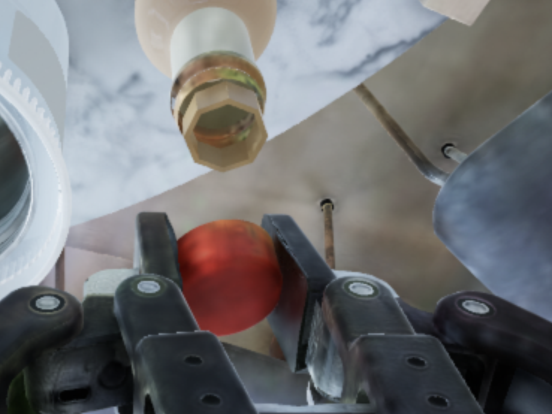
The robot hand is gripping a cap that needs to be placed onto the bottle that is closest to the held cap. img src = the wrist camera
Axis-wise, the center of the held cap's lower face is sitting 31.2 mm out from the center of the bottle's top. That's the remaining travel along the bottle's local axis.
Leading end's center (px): [218, 260]
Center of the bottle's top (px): [225, 136]
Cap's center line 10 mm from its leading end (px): [226, 289]
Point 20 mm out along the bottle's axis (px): [232, 180]
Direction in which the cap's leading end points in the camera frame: [-0.05, -0.62, 0.78]
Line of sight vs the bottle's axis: 30°
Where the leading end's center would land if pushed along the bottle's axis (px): [210, 186]
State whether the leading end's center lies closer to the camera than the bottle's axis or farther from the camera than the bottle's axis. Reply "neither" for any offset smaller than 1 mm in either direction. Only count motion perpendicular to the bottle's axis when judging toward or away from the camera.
Farther
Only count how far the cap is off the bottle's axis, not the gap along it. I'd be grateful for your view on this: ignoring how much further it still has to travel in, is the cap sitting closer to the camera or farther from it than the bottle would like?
farther
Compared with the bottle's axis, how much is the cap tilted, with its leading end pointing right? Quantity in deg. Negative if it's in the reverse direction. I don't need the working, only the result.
-6
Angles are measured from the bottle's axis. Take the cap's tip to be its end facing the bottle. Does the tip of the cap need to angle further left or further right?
Further right
